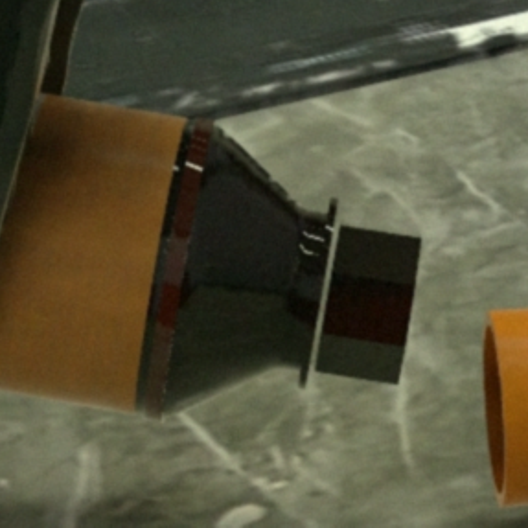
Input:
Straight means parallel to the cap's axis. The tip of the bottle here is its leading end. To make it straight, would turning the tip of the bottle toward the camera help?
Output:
No
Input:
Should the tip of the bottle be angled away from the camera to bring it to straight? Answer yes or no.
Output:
yes
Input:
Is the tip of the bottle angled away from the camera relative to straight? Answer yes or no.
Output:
no
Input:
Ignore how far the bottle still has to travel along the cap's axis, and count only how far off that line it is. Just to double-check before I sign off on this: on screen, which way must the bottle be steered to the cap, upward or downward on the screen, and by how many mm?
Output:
Downward, 15 mm
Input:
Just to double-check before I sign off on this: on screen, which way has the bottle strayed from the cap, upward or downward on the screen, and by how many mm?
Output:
Upward, 15 mm
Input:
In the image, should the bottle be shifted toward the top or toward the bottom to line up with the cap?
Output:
Toward the bottom
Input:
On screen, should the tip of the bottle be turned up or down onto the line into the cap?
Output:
up
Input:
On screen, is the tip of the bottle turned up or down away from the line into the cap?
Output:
down
